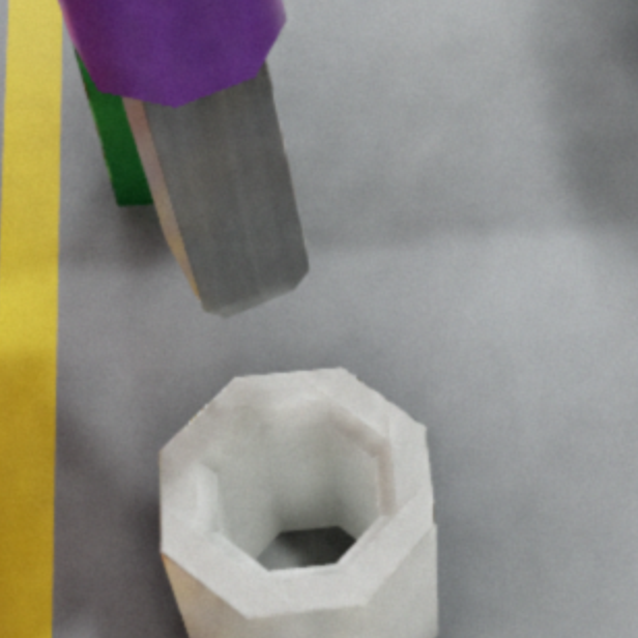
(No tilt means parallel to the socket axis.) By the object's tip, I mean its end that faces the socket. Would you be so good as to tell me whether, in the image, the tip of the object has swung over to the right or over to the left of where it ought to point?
It has swung 3° over to the right.

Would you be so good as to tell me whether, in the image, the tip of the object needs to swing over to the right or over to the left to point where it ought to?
It needs to swing 3° over to the left.

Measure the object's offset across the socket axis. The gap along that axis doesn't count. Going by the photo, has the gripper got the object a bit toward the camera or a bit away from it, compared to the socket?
A bit away from the camera, 4.8 mm.

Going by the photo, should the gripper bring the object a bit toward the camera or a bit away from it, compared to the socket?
A bit toward the camera, 4.8 mm.

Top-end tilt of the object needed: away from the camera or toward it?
The top end needs tilting 6° toward the camera.

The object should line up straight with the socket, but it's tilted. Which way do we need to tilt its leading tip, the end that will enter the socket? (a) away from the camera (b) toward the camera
a

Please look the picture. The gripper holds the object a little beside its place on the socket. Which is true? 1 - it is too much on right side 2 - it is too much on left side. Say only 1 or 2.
2
